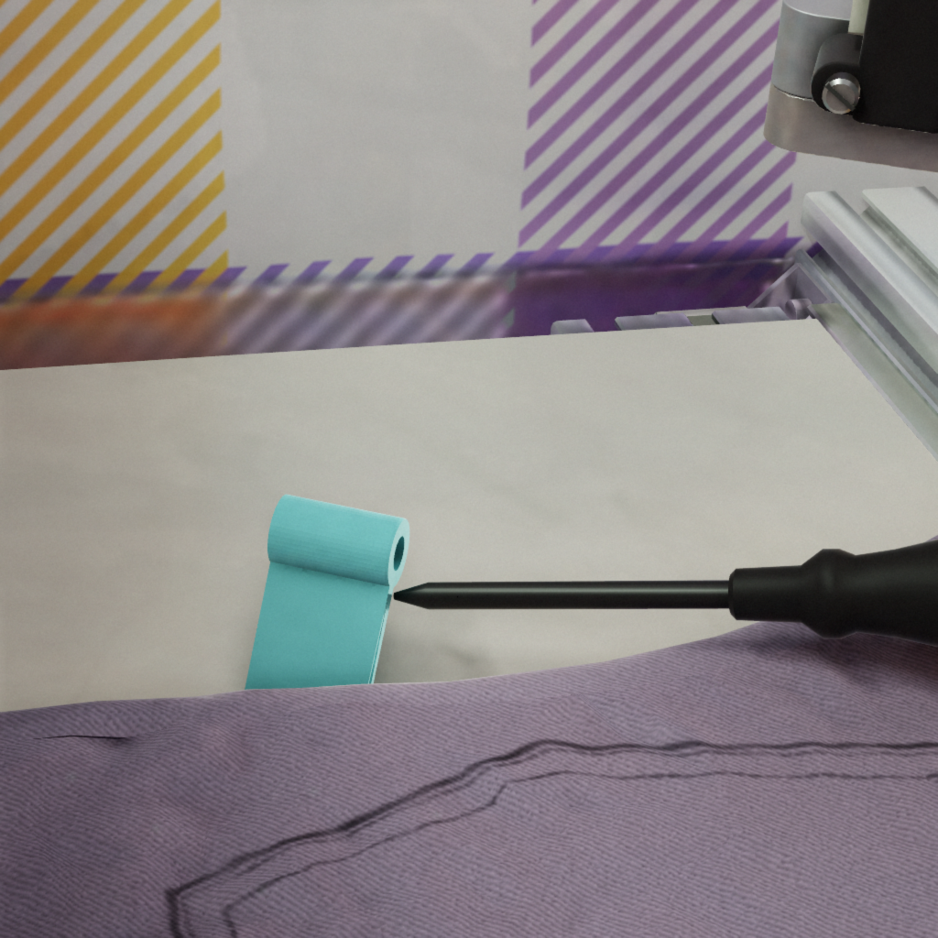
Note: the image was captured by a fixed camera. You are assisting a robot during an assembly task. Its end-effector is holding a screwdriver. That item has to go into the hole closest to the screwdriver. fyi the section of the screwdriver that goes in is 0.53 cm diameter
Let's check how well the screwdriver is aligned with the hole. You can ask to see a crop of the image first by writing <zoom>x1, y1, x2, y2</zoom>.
<zoom>350, 520, 530, 700</zoom>
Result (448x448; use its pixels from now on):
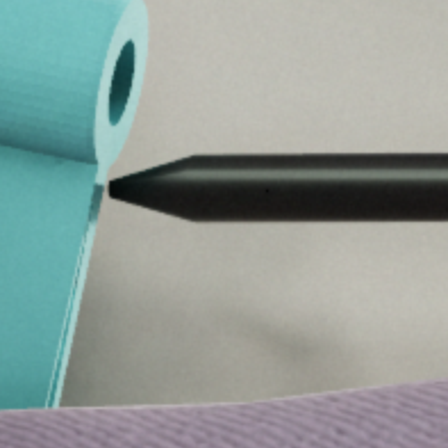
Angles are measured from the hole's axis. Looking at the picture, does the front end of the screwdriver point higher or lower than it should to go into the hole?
lower
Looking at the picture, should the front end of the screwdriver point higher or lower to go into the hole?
higher
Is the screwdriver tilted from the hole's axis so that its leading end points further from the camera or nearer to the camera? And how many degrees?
Further, 4 degrees
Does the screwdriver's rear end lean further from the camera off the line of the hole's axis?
No
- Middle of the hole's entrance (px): [121, 82]
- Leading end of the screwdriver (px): [110, 189]
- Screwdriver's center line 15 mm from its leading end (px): [295, 188]
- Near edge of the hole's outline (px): [111, 80]
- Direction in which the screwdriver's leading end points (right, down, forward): [-0.96, 0.02, 0.27]
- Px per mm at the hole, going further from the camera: 3.1
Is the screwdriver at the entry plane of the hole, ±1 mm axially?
Yes
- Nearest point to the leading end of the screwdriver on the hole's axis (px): [125, 83]
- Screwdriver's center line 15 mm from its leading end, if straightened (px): [294, 228]
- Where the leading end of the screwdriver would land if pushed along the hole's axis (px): [106, 188]
